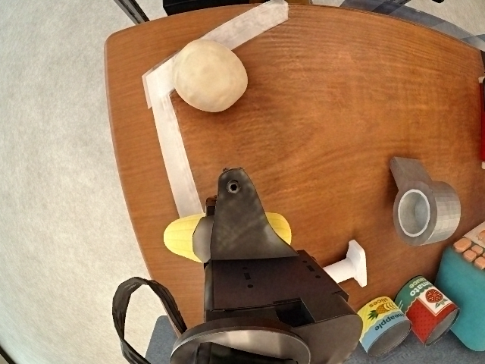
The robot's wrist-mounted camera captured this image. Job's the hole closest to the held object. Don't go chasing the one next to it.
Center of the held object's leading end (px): (291, 234)
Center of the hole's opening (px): (413, 213)
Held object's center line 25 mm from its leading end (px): (253, 236)
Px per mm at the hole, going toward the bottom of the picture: 1.2
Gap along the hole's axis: 106.3 mm
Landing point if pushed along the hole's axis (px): (407, 226)
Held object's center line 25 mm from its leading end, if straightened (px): (253, 235)

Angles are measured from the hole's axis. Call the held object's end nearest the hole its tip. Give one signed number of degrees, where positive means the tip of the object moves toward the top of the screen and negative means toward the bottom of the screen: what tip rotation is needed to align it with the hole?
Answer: -3

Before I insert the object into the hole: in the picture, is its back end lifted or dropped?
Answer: Dropped

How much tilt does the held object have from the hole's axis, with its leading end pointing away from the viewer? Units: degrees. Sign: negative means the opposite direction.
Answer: -11

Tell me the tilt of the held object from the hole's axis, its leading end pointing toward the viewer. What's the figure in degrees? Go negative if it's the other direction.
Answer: 11

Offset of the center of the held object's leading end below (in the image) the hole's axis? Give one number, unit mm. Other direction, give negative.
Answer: 10.7

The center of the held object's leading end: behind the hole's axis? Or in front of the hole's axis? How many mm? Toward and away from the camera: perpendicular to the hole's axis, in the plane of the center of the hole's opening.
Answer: 7.4 mm behind
